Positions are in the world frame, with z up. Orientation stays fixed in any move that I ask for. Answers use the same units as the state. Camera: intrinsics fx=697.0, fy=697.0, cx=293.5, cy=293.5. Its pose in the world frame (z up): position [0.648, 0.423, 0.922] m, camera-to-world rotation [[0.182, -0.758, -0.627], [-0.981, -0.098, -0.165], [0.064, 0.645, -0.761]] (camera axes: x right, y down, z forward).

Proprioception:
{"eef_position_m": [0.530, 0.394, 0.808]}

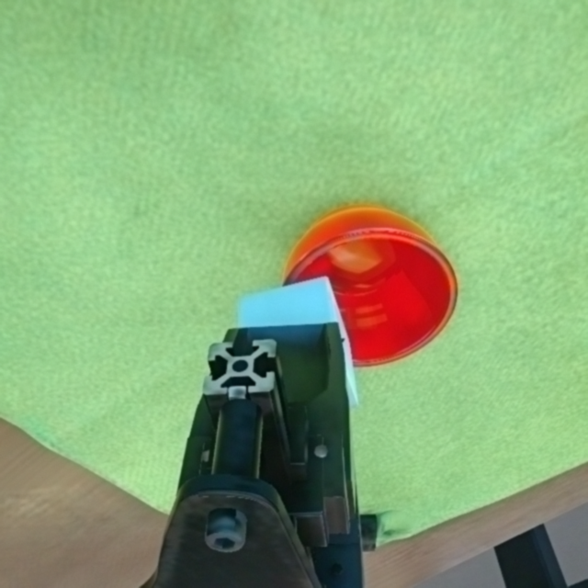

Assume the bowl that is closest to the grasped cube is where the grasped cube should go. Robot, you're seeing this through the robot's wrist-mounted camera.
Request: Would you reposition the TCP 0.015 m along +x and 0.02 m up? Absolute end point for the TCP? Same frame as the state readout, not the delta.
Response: [0.545, 0.394, 0.828]
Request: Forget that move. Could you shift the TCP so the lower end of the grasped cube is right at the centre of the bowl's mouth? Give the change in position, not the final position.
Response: [0.004, -0.019, -0.003]
